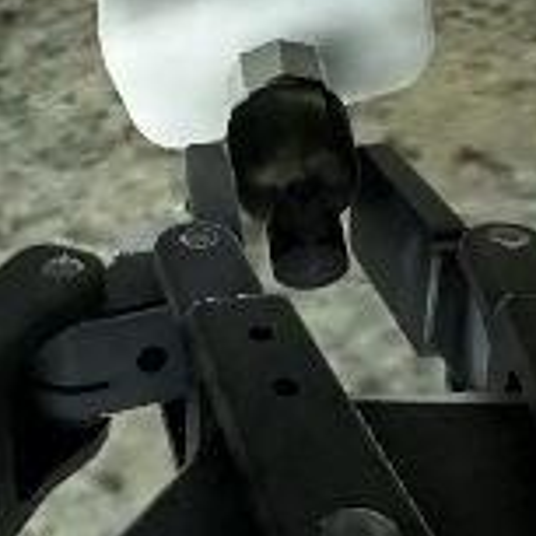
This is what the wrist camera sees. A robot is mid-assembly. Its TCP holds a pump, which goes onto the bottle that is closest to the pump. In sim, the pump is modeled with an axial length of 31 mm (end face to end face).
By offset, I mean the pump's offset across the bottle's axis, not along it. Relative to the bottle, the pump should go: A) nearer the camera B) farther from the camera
A
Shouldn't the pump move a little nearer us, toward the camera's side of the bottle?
Yes
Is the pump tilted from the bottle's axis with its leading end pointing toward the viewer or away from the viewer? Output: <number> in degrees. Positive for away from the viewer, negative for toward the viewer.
-1
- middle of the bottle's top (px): (283, 109)
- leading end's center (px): (287, 127)
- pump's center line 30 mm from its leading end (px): (310, 267)
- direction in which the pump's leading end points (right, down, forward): [-0.02, -0.76, 0.65]
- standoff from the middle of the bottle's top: 2 mm
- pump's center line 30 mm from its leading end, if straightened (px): (312, 265)
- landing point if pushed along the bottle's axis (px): (285, 119)
